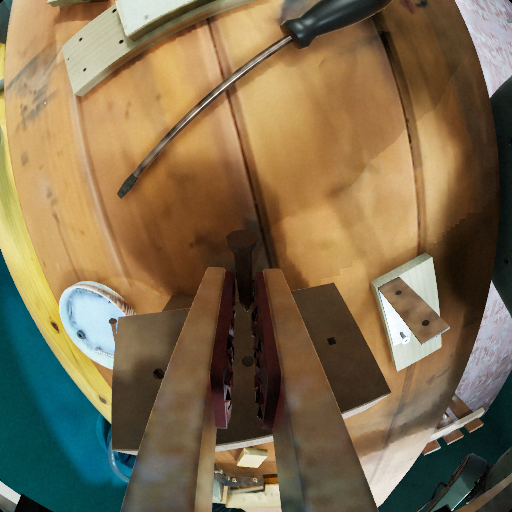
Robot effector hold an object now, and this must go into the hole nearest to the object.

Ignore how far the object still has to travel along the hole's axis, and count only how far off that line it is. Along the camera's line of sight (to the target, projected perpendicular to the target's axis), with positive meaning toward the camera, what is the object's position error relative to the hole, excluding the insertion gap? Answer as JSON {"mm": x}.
{"mm": -5.0}

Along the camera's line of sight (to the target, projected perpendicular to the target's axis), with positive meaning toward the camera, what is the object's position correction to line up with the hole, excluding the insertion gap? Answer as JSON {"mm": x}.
{"mm": 5.0}

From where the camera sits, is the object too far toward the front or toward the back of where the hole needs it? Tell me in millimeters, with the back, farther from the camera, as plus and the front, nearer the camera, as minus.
+5.0 mm

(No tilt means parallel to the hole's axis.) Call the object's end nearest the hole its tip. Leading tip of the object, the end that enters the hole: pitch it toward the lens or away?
Away
